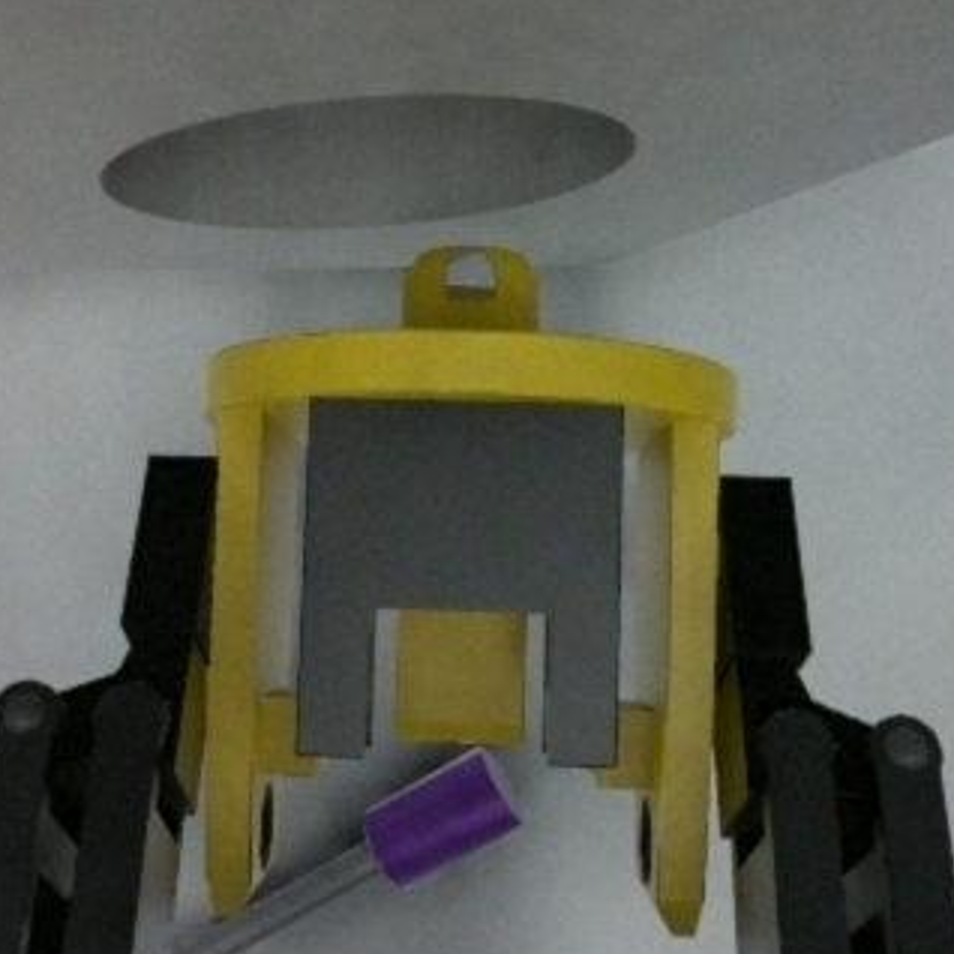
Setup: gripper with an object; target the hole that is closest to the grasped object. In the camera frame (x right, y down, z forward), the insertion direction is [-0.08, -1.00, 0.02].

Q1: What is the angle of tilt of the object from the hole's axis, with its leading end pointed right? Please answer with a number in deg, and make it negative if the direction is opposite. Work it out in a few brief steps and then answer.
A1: Leading end at (472, 258)
50 mm back along its center line: (459, 697)
If it were straight, that would be at (505, 692)
The difference has a component of 47.6 px left
At about 8.84 px/mm, that's 47.6 / 8.84 = 5.4 mm
Its rear end leans asin(5.4 / 50) = 6° that way, so its leading end points right
Answer: 6
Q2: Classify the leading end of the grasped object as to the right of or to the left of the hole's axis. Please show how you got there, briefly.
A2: Leading end at (472, 258), hole at (370, 174)
Gap along the axis ≈ 11.0 mm
Pushed straight in, it lands at (465, 163)
Its miss has a component of 95.3 px right
Scale that way ≈ 8.61 px/mm
Offset = 95.3 / 8.61 = 11.1 mm
Answer: right
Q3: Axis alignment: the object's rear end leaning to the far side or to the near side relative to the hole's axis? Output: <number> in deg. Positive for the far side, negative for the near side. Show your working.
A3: If it were straight, the object would be seen about 80° from end-on
It's seen about 76° from end-on
Its rear end leans 80 - 76 = 4° to the near side, so its leading end points to the far side
Answer: -4
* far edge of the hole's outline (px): (382, 226)
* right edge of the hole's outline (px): (634, 153)
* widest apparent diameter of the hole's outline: 538 px
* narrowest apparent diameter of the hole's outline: 130 px
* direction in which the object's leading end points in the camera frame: [0.03, -1.00, 0.09]
